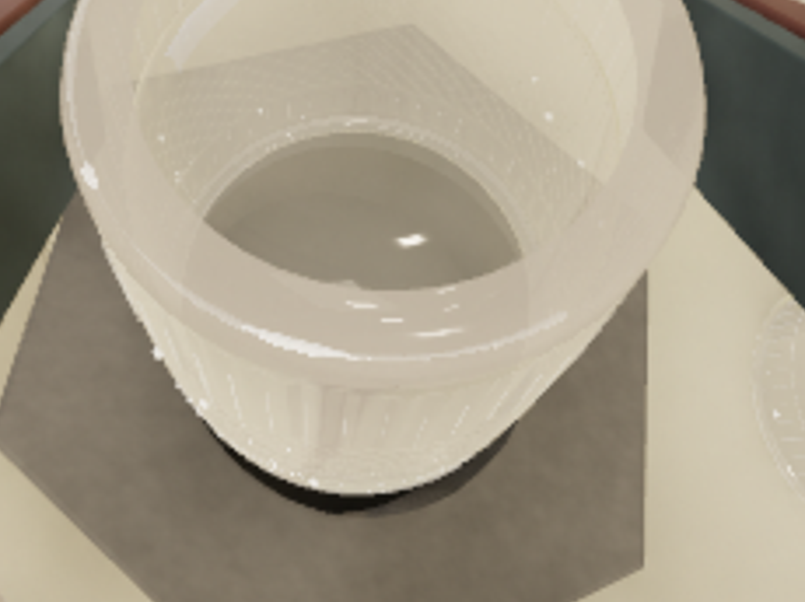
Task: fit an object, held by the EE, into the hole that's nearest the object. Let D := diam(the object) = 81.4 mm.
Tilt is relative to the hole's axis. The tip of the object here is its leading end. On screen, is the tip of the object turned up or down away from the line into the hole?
down

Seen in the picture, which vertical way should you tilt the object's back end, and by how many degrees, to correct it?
Down, 2.2°

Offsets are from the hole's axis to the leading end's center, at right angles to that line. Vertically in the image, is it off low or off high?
High

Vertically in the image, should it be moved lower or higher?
Lower

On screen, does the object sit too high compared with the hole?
Yes

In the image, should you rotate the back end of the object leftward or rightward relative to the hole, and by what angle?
Rightward, 11.1°

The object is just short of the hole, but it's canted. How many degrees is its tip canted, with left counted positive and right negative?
-11.1°

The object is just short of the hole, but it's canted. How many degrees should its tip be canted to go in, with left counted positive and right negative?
+11.1°

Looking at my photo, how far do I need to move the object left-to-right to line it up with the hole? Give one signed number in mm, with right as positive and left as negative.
+4.1 mm
